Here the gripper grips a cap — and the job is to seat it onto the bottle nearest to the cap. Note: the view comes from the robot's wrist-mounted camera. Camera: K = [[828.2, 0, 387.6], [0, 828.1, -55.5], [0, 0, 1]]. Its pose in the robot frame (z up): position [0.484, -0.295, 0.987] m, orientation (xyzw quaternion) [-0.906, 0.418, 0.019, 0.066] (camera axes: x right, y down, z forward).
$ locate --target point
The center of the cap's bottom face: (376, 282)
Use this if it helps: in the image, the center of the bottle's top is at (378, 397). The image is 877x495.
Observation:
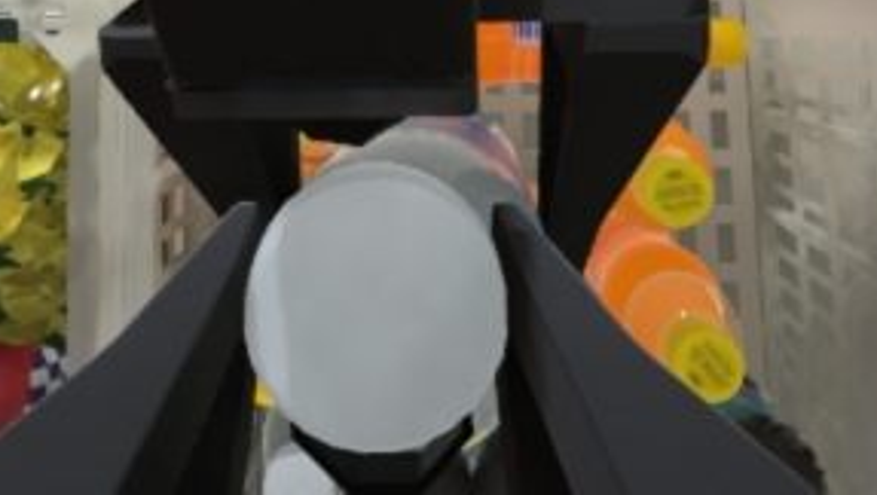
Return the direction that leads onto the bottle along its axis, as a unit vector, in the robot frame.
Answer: [0.00, 0.00, -1.00]
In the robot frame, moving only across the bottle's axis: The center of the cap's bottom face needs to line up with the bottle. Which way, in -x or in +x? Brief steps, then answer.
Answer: Move right ≈ 4.0 mm, along [0.42, -0.91, 0.00]
Move away from the camera ≈ 14.6 mm, along [-0.91, -0.42, 0.00]
x: 4.0 × 0.42 + 14.6 × -0.91 = -11.6 mm
Answer: -x
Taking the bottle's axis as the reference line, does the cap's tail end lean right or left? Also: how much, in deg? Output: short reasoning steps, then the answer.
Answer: Leading end at (376, 282)
10 mm back along its center line: (376, 310)
If it were straight, that would be at (367, 309)
The difference has a component of 8.5 px right
At about 8.95 px/mm, that's 8.5 / 8.95 = 0.9 mm
Its tail end leans asin(0.9 / 10) = 5° that way, so its leading end points left
Answer: Right, 5°
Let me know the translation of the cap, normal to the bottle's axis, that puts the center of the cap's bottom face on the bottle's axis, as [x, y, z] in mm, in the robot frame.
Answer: [-11.6, -9.8, 0.0]
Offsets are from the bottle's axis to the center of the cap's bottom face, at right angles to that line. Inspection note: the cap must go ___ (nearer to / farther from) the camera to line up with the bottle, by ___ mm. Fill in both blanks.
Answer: Farther from, 14.6 mm
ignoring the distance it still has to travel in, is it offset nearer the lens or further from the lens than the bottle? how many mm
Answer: nearer the lens, 14.6 mm
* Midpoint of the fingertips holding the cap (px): (376, 240)
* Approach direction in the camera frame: [0.09, 0.10, 0.99]
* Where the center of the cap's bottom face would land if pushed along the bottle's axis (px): (379, 273)
